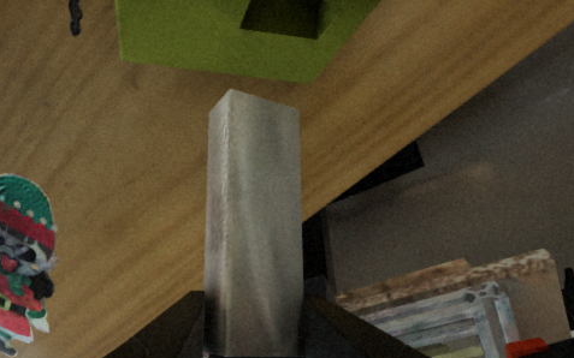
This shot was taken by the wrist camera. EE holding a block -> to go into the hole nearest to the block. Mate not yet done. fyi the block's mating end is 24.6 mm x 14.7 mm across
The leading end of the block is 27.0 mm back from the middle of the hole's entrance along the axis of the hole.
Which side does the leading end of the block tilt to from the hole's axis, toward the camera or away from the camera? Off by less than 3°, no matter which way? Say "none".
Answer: Away
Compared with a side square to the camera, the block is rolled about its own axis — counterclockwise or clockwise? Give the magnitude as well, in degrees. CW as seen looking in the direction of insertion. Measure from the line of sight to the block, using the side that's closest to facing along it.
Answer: 30° clockwise
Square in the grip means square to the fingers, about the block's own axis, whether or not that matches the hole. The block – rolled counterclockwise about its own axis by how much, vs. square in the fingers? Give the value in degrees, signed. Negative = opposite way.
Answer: -25
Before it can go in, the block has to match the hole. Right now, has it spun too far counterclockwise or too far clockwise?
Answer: clockwise
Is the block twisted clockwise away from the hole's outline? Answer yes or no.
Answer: Yes
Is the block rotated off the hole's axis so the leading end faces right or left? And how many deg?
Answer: 1° left
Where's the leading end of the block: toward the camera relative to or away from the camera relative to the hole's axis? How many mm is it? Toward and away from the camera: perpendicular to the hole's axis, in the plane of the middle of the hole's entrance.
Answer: 5.7 mm away
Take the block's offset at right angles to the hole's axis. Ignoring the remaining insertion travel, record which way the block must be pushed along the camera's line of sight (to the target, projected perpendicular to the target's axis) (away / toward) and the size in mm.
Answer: Toward, 5.7 mm
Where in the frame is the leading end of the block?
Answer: [253, 110]
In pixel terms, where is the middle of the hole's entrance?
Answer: [288, 16]
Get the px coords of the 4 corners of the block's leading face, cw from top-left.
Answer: [229, 87], [299, 108], [273, 129], [208, 111]
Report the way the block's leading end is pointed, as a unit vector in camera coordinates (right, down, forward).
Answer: [0.03, -0.97, 0.23]
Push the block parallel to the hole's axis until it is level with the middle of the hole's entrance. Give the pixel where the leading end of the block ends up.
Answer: [254, 31]
